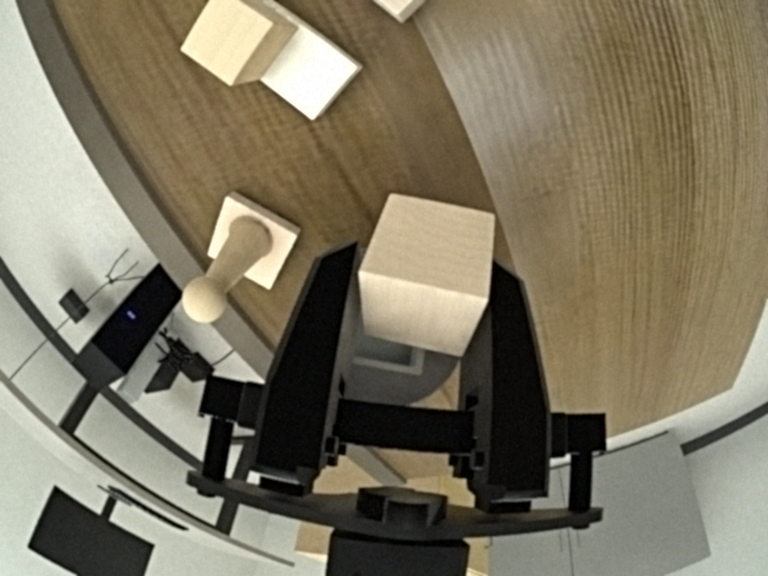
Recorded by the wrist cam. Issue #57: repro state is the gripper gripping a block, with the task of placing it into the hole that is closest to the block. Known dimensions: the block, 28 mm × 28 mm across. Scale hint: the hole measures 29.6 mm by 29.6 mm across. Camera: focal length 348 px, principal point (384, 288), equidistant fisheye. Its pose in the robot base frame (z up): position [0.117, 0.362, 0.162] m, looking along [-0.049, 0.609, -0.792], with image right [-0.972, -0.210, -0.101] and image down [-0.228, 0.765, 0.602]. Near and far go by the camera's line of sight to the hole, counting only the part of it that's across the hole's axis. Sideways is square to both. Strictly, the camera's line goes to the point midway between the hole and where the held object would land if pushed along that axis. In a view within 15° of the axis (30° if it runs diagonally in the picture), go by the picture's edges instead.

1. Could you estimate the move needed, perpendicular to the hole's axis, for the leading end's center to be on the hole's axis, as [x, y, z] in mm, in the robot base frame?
[10.3, -0.4, -2.0]
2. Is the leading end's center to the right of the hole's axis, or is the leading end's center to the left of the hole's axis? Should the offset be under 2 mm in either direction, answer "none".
right
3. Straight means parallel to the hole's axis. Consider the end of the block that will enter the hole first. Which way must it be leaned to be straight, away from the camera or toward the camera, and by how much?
Away from the camera, 10°
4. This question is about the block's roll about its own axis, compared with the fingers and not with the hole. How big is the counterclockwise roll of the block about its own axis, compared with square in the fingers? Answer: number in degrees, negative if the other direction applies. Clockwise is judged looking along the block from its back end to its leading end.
-9
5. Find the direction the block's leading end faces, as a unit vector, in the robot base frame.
[-0.17, 0.94, -0.29]
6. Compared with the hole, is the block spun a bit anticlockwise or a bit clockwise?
clockwise
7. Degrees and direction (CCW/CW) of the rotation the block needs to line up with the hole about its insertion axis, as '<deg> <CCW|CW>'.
6 CCW
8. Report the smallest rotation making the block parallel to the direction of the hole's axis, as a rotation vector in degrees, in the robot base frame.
[-11, -4, -5]
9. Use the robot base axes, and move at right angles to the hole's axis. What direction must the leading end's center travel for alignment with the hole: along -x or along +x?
+x
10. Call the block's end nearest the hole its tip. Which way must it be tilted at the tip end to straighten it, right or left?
left
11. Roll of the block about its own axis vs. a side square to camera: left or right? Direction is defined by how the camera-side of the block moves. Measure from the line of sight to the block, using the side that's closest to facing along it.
left
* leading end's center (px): (422, 305)
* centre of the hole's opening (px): (382, 321)
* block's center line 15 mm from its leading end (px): (428, 273)
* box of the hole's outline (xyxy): [334, 279, 426, 367]
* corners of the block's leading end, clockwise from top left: (388, 260), (474, 278), (462, 357), (363, 334)
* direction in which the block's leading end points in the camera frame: [0.00, 0.58, 0.81]
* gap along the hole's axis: 29 mm
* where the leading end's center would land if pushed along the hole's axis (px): (408, 332)
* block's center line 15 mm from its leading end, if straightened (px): (433, 284)
